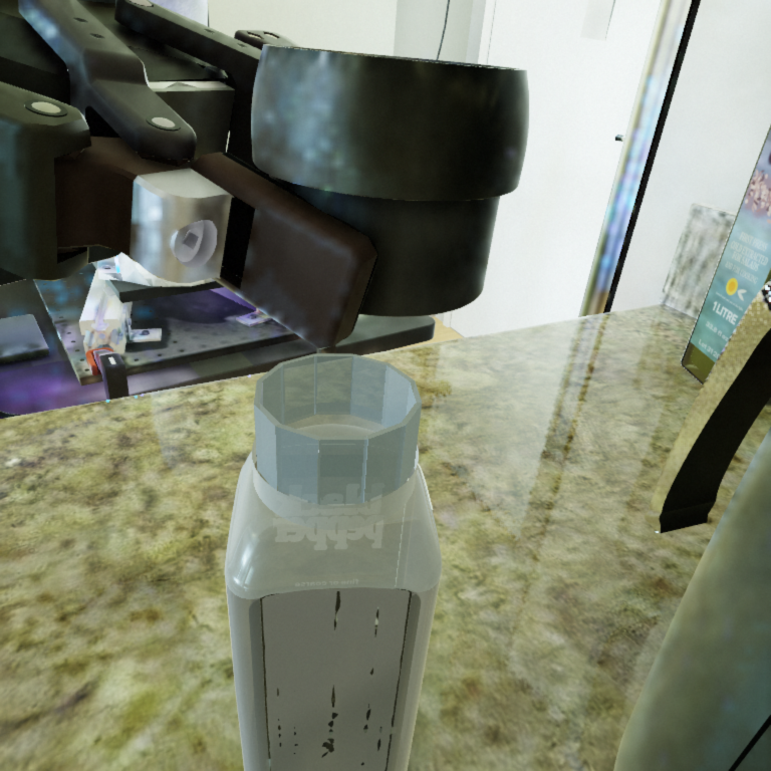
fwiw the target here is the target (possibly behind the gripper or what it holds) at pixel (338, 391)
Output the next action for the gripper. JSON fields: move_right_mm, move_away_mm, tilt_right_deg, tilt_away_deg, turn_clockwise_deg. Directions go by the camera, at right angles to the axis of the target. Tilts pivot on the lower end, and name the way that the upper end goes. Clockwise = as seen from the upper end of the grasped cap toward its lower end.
{"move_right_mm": -7.7, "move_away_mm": -1.5, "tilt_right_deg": -1, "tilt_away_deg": 0, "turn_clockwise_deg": 0}
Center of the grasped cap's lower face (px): (377, 275)
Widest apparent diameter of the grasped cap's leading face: 212 px
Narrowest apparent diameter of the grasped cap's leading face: 73 px
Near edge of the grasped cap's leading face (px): (378, 317)
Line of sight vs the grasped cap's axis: 71°
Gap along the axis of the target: 30 mm
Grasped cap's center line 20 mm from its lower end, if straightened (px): (384, 181)
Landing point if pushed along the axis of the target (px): (369, 390)
